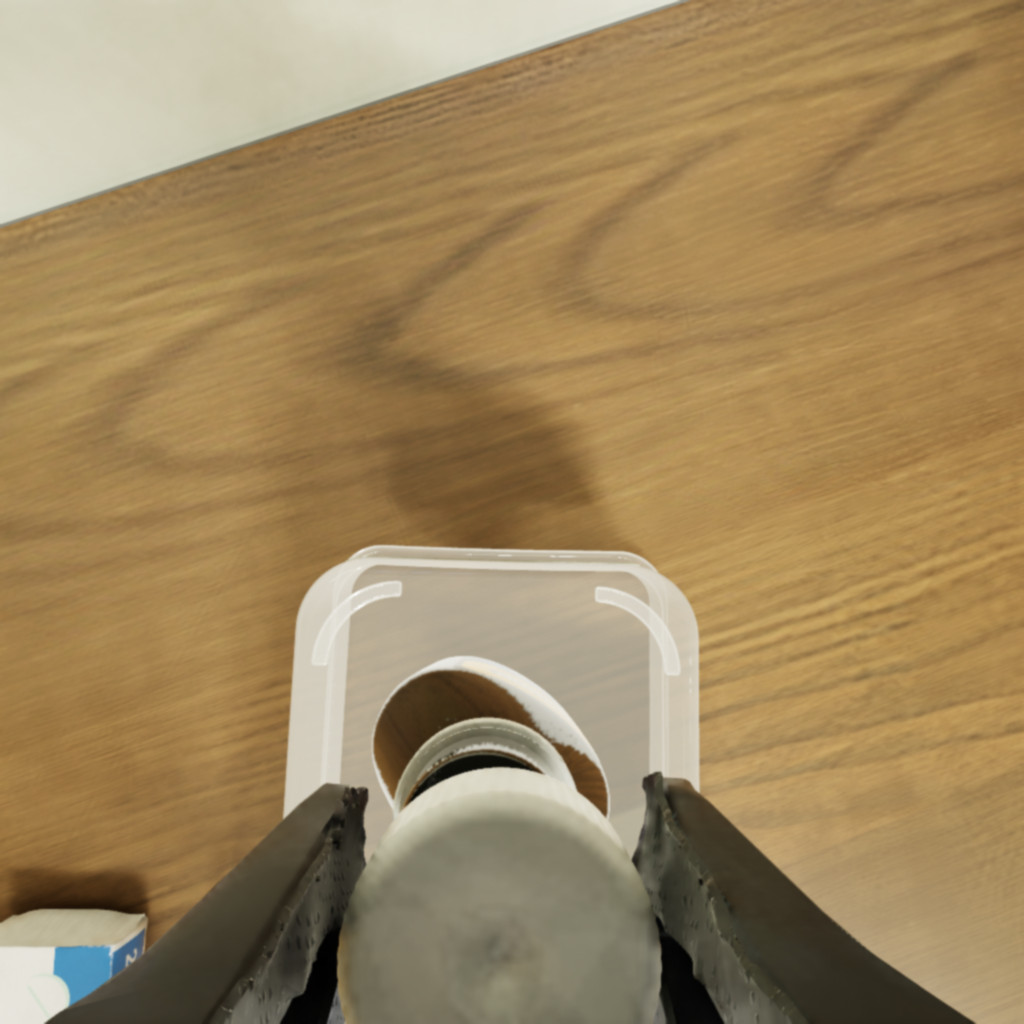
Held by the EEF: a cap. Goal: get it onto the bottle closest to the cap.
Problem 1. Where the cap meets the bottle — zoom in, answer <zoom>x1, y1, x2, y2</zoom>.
<zoom>310, 584, 750, 1024</zoom>
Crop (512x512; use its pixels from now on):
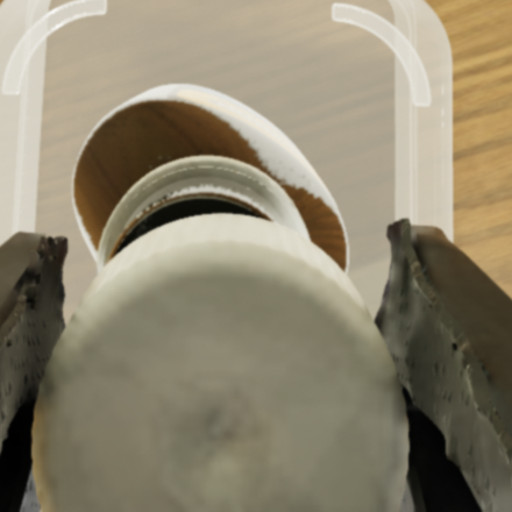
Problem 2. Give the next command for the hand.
Swing the cap's back end 3° farther from the camera, pivoting on its leading end. Shift the cap 2.7 mm left. Then push it straight on.
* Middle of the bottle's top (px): (202, 299)
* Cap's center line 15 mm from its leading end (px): (220, 442)
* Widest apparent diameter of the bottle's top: 215 px
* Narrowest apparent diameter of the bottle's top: 204 px
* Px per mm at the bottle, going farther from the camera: 8.6
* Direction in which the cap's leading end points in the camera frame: [-0.01, 0.17, 0.99]
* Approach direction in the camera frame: [0.00, 0.12, 0.99]
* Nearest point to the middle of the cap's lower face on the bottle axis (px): (193, 380)
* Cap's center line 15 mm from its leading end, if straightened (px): (219, 452)
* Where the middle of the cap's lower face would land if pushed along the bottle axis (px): (224, 300)
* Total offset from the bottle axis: 2.7 mm
